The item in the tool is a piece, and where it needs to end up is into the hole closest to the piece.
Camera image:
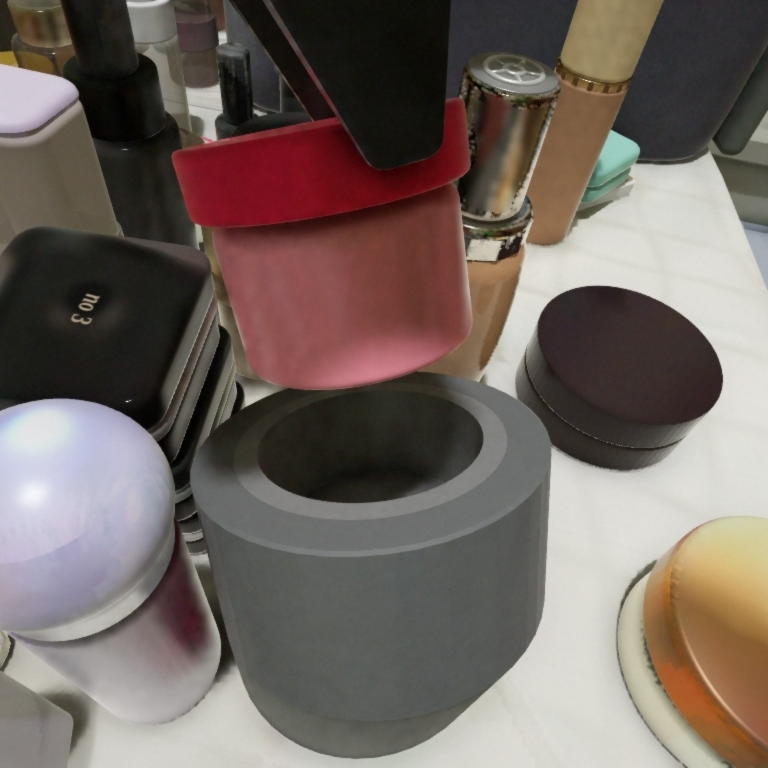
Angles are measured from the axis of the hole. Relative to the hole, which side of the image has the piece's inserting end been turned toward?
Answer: Right

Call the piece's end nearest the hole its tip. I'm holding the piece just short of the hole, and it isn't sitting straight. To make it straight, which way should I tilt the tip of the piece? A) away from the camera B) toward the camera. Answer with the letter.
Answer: B
